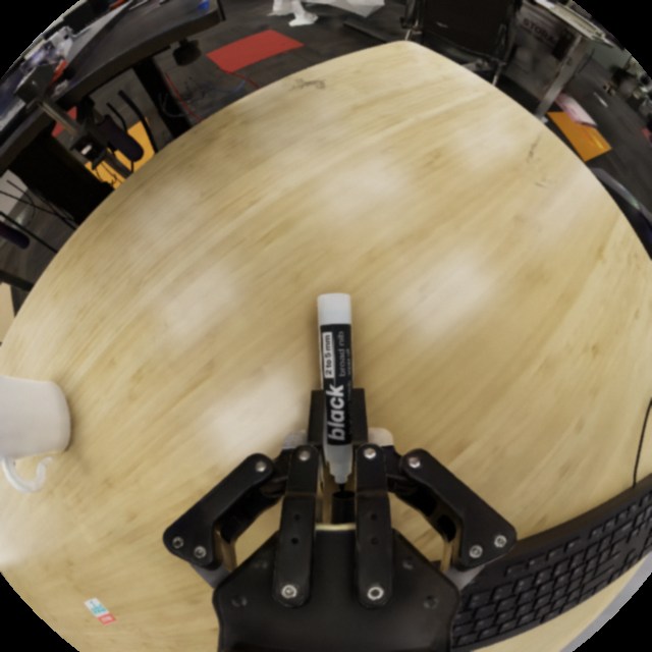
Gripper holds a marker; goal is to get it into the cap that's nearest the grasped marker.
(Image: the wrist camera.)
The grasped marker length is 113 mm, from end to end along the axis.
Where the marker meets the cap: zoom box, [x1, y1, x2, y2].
[300, 430, 410, 540]
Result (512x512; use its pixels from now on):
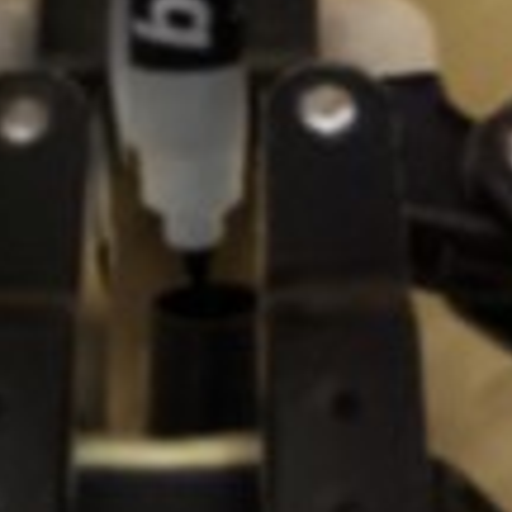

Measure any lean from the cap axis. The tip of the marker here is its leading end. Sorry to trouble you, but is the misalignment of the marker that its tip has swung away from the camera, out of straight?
Yes
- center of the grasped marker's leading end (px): (196, 287)
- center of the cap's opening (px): (209, 302)
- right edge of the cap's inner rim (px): (262, 300)
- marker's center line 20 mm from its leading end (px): (191, 145)
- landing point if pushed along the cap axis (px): (196, 297)
